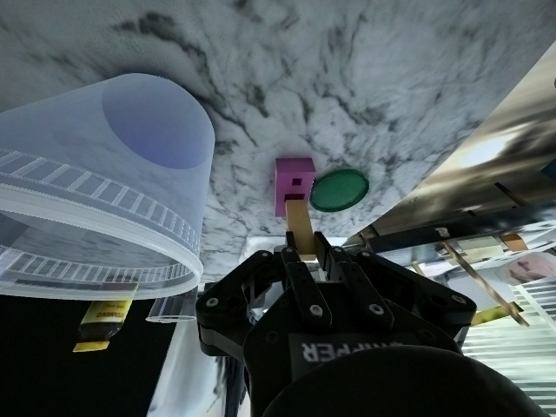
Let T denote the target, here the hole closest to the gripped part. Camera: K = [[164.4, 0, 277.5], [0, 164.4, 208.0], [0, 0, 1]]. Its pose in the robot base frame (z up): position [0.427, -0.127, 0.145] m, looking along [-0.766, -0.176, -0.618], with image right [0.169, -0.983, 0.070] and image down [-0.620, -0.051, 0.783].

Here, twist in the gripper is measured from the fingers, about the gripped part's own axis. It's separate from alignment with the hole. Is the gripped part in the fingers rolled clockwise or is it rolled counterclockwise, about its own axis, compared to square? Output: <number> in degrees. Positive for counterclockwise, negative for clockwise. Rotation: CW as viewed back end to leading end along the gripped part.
1

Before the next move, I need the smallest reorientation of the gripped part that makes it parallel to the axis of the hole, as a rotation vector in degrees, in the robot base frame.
[2, -3, 0]

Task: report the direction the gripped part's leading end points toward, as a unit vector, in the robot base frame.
[-0.05, -0.03, -1.00]

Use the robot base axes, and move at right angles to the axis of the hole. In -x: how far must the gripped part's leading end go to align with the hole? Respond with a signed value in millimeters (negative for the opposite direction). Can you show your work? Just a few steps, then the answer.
Move right ≈ 0.0 mm, along [0.36, -0.93, 0.00]
Move away from the camera ≈ -1.6 mm, along [-0.93, -0.36, 0.00]
x: 0.0 × 0.36 + -1.6 × -0.93 = 1.5 mm
Answer: -1.5

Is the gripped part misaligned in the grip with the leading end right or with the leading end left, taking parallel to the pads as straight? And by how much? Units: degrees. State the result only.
left, 2°

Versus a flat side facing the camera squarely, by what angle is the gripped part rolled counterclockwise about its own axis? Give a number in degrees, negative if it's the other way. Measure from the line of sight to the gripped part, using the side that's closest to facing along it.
-11

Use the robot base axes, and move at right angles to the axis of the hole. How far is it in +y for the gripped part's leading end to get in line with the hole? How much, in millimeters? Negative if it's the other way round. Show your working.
Move right ≈ 0.0 mm, along [0.36, -0.93, 0.00]
Move away from the camera ≈ -1.6 mm, along [-0.93, -0.36, 0.00]
y: 0.0 × -0.93 + -1.6 × -0.36 = 0.6 mm
Answer: 0.6

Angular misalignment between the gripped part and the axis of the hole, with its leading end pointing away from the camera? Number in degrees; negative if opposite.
3
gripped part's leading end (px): (295, 203)
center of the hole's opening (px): (294, 198)
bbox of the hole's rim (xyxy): [284, 193, 305, 202]
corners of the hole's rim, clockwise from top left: (284, 194), (305, 193), (303, 201), (284, 202)
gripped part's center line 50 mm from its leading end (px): (300, 236)
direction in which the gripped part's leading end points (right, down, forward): [-0.04, -0.75, 0.66]
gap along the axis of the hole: 8.2 mm
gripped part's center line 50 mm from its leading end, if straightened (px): (301, 238)
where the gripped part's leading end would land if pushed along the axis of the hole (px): (294, 198)
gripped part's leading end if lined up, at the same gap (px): (295, 202)
